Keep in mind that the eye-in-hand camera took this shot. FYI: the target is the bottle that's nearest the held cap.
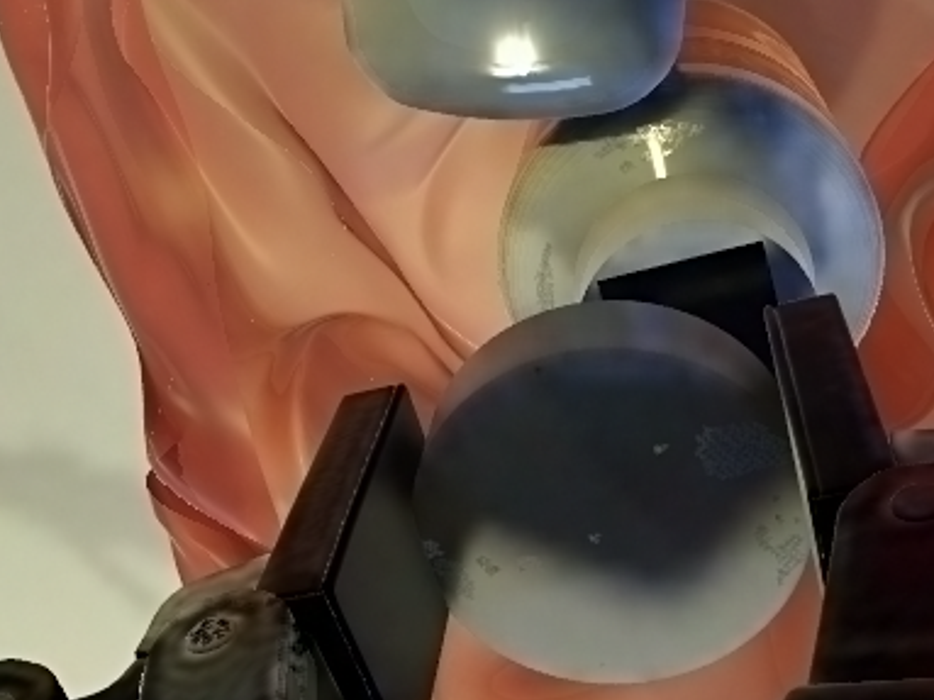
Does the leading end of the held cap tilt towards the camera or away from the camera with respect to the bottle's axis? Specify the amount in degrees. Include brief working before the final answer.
If it were straight, the held cap would be seen about 32° from end-on
It's seen about 31° from end-on
Its tail end leans 32 - 31 = 1° towards the camera, so its leading end points away from the camera
Answer: 1° away

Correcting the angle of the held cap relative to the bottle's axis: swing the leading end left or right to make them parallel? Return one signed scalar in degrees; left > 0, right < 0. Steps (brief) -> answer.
Leading end at (613, 473)
10 mm back along its center line: (612, 527)
If it were straight, that would be at (612, 527)
The difference has a component of 0.3 px right
At about 10.26 px/mm, that's 0.3 / 10.26 = 0.0 mm
Its tail end leans asin(0.0 / 10) = 0° that way
Answer: 0

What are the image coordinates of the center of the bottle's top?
(699, 335)

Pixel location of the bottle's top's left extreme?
(575, 341)

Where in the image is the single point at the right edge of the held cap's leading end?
(802, 465)

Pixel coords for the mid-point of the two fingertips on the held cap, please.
(604, 425)

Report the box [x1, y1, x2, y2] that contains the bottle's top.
[576, 219, 823, 442]

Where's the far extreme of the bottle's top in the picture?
(702, 443)

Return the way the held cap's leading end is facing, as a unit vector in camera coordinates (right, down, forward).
[0.00, -0.43, 0.90]

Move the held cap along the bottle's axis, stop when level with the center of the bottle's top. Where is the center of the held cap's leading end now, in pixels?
(617, 346)

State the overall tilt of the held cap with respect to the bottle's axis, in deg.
0
